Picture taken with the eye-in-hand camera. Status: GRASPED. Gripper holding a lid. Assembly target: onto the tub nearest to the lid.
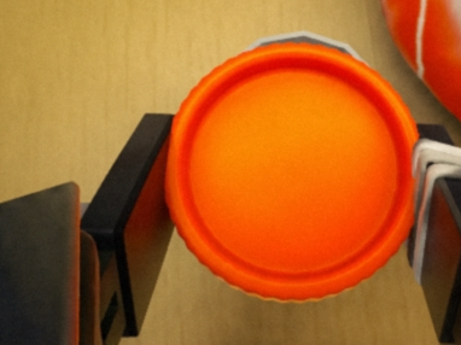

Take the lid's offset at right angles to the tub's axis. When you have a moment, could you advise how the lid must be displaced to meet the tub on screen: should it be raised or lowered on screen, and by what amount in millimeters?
Raised, 17.2 mm
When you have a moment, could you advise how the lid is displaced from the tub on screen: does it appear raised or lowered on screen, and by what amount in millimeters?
Lowered, 17.2 mm
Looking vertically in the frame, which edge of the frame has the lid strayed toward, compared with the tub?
The bottom edge
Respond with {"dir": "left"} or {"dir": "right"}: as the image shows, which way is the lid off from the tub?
{"dir": "left"}
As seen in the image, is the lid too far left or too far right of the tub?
Too far left
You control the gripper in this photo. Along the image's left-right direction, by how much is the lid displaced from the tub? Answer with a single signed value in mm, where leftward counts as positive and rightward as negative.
+1.2 mm
